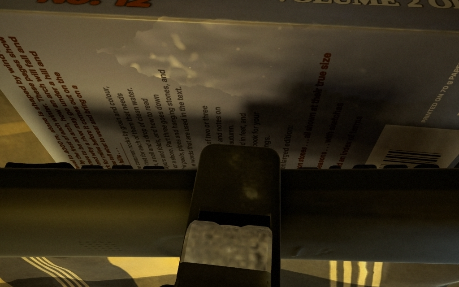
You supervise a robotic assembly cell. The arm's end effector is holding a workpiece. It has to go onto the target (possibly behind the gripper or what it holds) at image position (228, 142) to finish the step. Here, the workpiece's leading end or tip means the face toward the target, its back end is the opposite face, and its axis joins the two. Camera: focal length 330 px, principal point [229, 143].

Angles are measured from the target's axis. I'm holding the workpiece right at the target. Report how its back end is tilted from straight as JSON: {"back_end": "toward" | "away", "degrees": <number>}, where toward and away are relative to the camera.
{"back_end": "away", "degrees": 6}
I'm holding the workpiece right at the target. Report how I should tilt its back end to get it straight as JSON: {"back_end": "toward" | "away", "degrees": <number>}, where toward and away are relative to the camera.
{"back_end": "toward", "degrees": 6}
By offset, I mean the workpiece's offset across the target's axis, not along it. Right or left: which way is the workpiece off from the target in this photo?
It's off to the left.
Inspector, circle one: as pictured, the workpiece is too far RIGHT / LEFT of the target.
Left
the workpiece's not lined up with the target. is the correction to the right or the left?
to the right
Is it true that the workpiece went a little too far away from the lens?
No
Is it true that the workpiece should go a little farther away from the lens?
Yes
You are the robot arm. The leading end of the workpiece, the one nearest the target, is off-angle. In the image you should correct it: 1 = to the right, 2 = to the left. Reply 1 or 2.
1
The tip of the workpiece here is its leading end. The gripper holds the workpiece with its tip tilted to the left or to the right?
The tip is tilted to the left.
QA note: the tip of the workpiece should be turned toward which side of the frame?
Right
